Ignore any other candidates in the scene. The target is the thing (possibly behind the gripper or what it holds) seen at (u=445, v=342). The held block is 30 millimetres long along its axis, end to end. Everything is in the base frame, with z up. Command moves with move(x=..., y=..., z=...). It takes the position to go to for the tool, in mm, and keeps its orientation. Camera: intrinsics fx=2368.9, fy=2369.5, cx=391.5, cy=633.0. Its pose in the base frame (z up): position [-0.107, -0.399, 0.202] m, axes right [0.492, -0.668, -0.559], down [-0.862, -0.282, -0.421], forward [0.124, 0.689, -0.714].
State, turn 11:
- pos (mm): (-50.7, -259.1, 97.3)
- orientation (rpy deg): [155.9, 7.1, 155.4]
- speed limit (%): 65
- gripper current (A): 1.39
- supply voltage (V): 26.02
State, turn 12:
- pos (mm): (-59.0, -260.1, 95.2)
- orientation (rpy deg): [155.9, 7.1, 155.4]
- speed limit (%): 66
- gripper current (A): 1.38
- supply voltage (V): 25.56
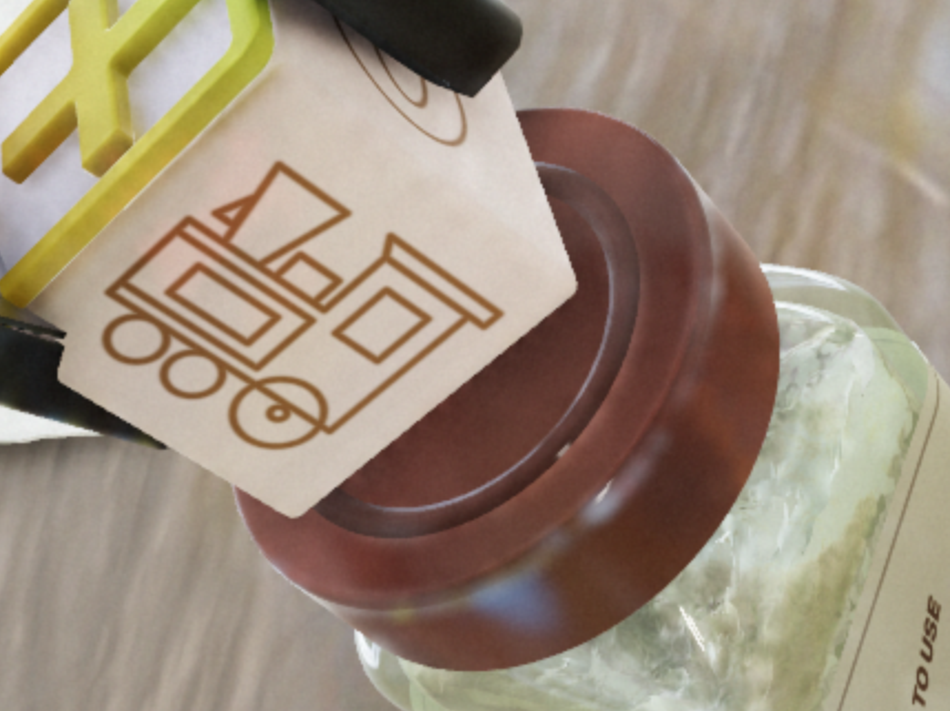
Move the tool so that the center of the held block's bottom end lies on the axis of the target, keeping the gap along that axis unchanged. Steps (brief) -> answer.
Now at (-59.0, -260.1, 95.2)
Move by (0.2, 2.7, 0.0)
x: -59.0 + 0.2 = -58.8
y: -260.1 + 2.7 = -257.4
z: 95.2 + 0.0 = 95.2
Final answer: move(x=-58.8, y=-257.4, z=95.2)
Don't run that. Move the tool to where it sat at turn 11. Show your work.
Now at (-59.0, -260.1, 95.2)
Move by (8.3, 1.0, 2.1)
x: -59.0 + 8.3 = -50.7
y: -260.1 + 1.0 = -259.1
z: 95.2 + 2.1 = 97.3
Final answer: move(x=-50.7, y=-259.1, z=97.3)
